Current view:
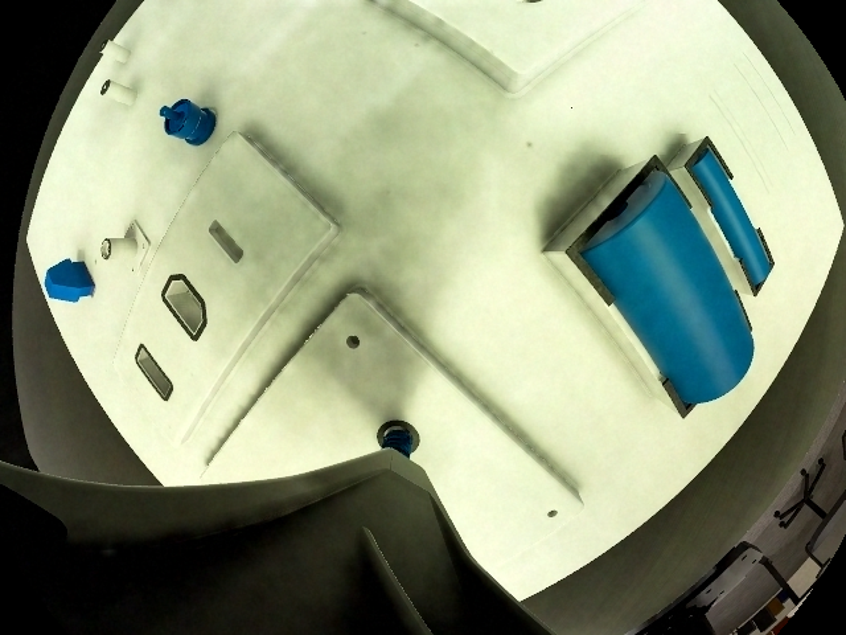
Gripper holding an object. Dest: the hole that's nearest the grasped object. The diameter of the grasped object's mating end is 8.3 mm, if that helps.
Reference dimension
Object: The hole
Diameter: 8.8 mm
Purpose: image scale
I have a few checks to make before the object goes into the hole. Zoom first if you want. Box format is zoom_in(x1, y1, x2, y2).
zoom_in(310, 370, 450, 510)
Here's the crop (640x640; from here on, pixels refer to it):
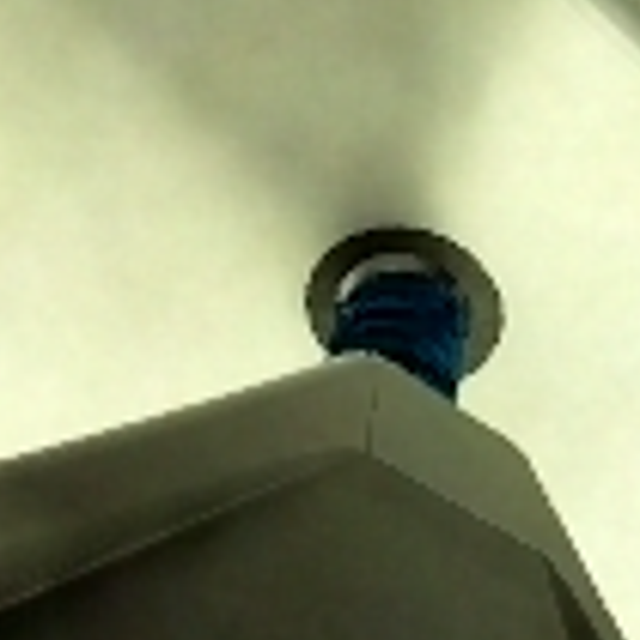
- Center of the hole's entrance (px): (403, 312)
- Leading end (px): (402, 323)
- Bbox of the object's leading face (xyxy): [338, 268, 466, 376]
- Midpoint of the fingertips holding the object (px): (317, 486)
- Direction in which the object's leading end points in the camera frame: [0.04, -0.13, 0.99]
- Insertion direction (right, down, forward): [0.07, -0.18, 0.98]
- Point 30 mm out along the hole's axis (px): (320, 623)
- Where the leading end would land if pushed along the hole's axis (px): (405, 312)
